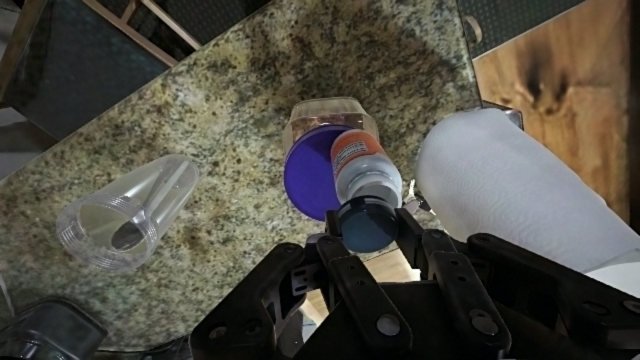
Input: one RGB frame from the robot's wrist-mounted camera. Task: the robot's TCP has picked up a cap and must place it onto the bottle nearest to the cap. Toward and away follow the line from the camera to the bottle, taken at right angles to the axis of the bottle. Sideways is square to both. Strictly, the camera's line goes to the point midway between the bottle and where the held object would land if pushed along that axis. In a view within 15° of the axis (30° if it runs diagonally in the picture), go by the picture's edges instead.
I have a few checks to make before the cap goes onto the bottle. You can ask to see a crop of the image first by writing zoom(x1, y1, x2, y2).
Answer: zoom(290, 140, 430, 280)
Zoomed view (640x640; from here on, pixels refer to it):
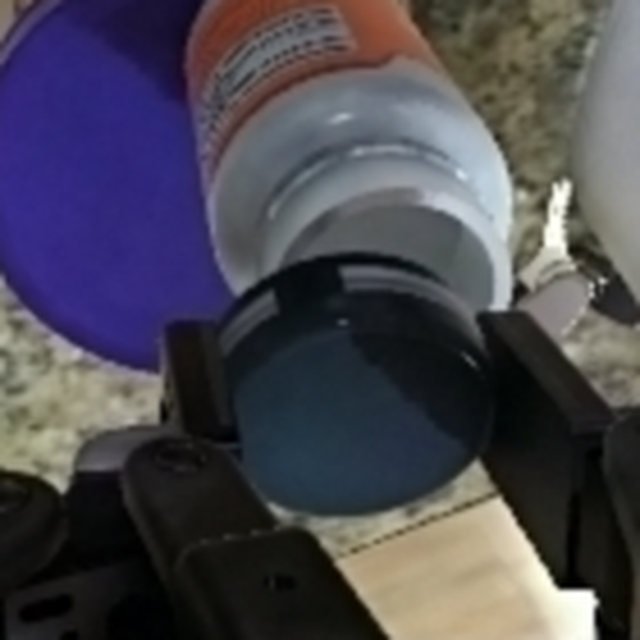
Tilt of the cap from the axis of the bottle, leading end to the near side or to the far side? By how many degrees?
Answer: Near side, 8 deg
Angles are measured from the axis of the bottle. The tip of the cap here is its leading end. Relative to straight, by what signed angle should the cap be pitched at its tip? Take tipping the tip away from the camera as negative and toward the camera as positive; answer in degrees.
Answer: -8°
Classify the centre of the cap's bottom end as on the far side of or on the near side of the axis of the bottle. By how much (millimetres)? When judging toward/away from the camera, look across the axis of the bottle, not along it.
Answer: Far side, 0.3 mm
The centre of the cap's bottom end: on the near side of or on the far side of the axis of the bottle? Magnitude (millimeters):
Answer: Far side, 0.3 mm
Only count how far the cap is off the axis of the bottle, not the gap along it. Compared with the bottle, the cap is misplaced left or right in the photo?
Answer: Left
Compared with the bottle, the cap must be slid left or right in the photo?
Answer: Right
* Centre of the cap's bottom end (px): [339, 356]
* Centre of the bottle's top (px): [391, 295]
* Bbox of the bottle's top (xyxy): [269, 186, 513, 395]
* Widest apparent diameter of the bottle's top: 246 px
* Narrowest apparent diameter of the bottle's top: 201 px
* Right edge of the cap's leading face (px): [473, 318]
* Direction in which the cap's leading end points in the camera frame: [-0.04, -0.57, 0.82]
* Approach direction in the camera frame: [-0.02, -0.44, 0.90]
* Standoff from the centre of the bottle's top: 10.1 mm
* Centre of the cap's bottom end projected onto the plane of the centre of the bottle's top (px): [328, 318]
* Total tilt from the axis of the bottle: 9 deg
